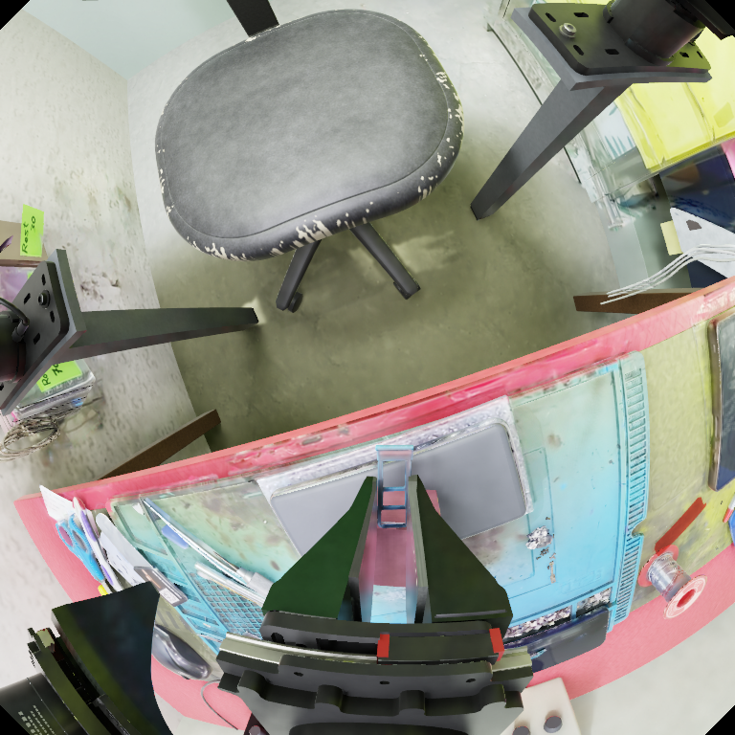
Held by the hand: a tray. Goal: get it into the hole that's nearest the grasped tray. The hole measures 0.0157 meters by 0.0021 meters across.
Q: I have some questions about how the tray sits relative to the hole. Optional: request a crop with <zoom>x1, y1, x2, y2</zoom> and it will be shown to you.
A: <zoom>300, 390, 470, 560</zoom>
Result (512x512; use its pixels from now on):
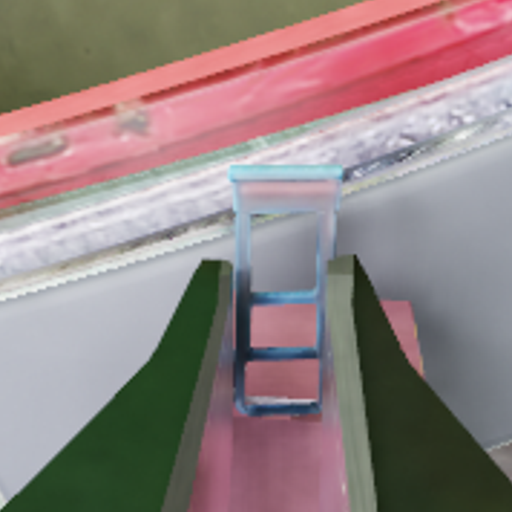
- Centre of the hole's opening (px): (289, 402)
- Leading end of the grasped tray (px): (280, 414)
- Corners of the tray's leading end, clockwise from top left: (235, 411), (325, 411), (325, 415), (235, 416)
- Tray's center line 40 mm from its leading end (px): (285, 180)
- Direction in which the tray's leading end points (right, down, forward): [0.01, 0.99, 0.11]
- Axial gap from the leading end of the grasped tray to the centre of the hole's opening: 2.9 mm
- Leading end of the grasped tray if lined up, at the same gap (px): (291, 388)
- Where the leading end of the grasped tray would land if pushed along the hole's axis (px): (279, 428)
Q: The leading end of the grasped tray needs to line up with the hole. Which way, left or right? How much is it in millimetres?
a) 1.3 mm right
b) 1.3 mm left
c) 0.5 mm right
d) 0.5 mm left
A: a
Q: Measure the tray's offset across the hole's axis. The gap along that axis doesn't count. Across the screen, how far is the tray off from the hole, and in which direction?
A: 1.3 mm to the left
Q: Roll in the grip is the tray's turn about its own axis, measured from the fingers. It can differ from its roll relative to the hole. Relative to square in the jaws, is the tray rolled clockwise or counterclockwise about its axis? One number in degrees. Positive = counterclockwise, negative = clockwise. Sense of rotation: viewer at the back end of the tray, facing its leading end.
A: 2
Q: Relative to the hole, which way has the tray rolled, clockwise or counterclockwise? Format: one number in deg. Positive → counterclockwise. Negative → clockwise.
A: 2
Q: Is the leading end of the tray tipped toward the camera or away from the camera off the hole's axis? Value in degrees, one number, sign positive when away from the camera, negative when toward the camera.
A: -3
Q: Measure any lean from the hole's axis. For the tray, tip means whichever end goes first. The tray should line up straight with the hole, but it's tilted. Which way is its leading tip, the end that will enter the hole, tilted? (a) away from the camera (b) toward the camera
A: b
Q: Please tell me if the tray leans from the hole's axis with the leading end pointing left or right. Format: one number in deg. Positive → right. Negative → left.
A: 4
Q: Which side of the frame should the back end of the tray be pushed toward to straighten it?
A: Right
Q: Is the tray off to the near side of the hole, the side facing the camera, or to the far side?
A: near
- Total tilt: 5°
